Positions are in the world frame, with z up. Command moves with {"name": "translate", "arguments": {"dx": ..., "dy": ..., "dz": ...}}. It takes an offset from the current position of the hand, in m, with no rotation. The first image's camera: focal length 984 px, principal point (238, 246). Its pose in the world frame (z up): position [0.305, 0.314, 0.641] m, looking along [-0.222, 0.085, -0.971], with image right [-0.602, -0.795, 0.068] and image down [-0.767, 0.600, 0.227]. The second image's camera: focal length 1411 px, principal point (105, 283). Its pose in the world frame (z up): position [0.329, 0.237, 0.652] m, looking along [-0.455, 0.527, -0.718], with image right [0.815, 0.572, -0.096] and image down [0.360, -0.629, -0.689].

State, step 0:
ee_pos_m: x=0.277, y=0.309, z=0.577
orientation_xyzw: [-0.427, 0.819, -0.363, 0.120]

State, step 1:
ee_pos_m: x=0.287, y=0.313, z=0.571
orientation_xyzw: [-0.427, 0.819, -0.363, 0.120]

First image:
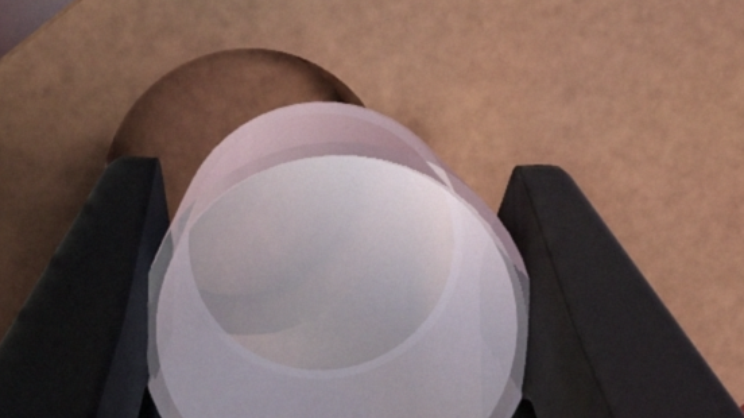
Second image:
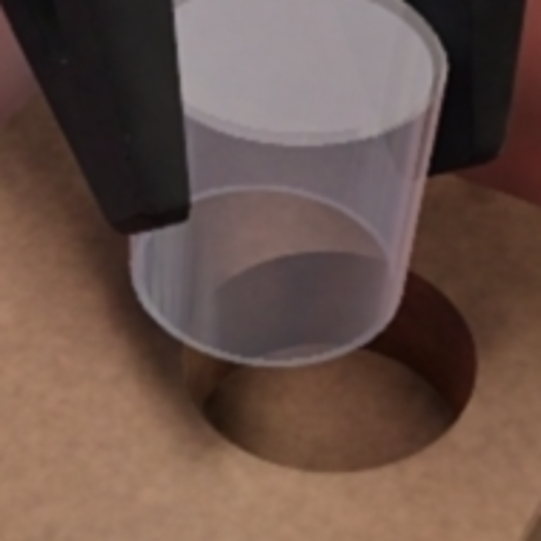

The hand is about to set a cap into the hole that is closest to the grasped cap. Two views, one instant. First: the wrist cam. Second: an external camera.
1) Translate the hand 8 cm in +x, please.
{"name": "translate", "arguments": {"dx": 0.080, "dy": 0.000, "dz": 0.000}}
